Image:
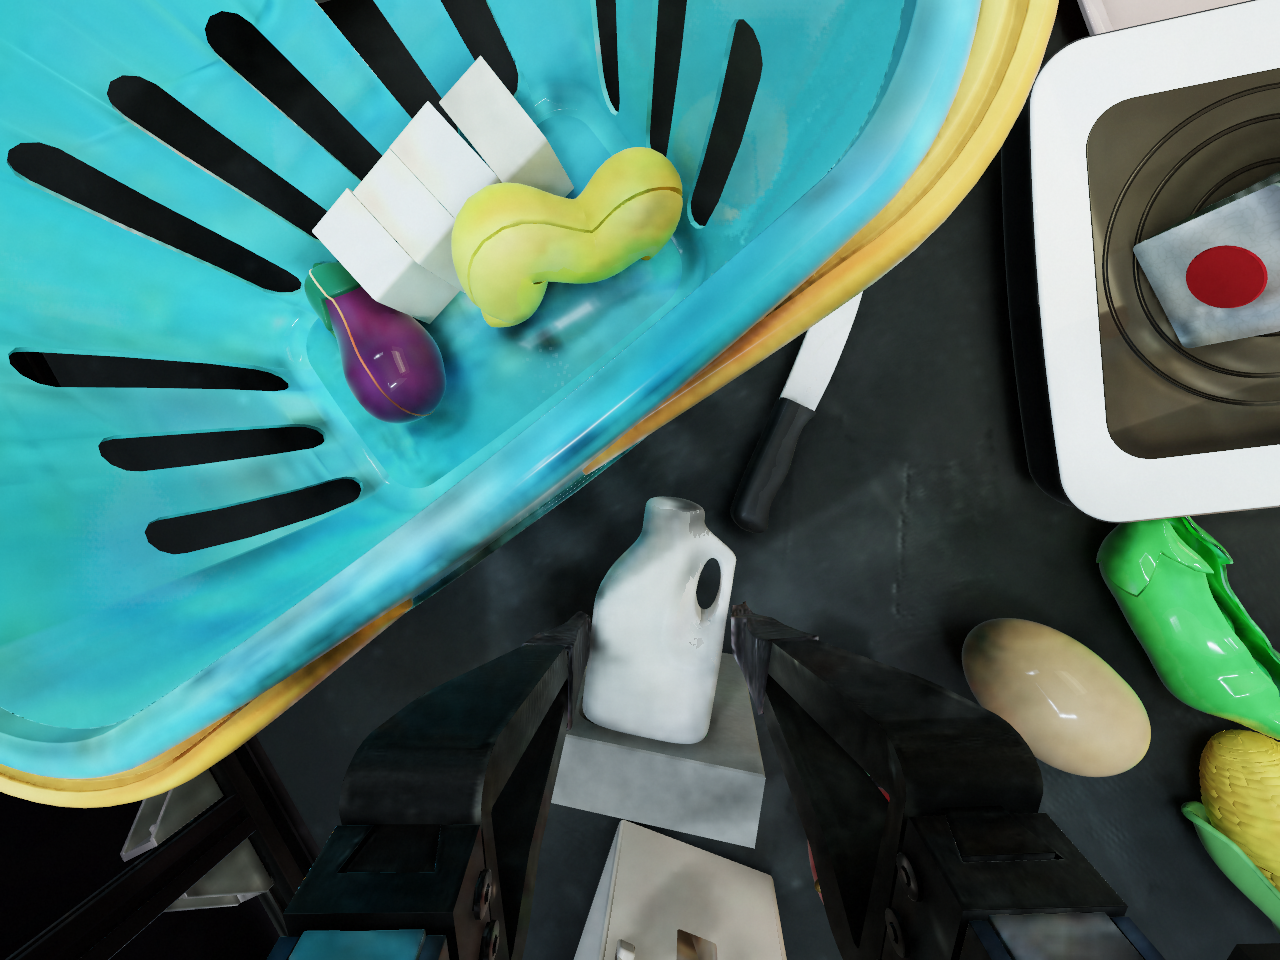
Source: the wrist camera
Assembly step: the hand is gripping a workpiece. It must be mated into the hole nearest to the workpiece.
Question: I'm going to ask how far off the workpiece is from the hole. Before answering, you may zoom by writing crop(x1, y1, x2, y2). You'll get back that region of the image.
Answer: crop(420, 430, 850, 860)
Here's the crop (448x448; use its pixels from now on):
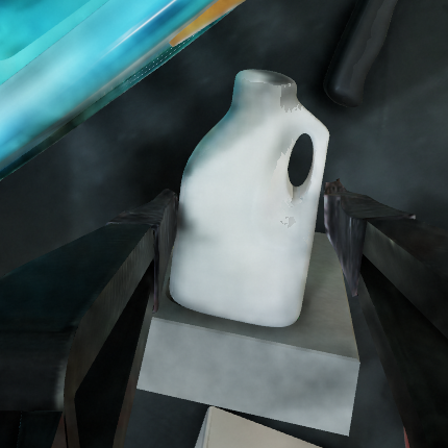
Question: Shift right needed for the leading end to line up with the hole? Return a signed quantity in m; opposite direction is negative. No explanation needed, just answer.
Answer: 0.000
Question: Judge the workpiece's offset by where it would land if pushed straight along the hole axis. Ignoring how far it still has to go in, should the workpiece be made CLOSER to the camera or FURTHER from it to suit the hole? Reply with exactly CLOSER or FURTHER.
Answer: FURTHER
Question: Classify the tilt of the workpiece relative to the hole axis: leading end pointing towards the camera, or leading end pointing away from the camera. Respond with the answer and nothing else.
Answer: Away
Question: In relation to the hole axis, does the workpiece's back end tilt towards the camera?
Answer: Yes
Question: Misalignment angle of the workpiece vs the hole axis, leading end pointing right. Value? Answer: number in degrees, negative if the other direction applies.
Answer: -1
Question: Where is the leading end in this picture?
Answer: (235, 290)
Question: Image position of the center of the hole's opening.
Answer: (234, 287)
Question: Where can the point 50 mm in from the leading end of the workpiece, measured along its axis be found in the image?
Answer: (257, 143)
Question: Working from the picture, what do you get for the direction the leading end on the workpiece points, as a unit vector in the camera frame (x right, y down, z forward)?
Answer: [-0.13, 0.98, 0.18]
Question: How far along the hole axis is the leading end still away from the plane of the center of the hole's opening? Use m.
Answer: 0.001 m
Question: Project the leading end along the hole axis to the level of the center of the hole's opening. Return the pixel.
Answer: (235, 294)
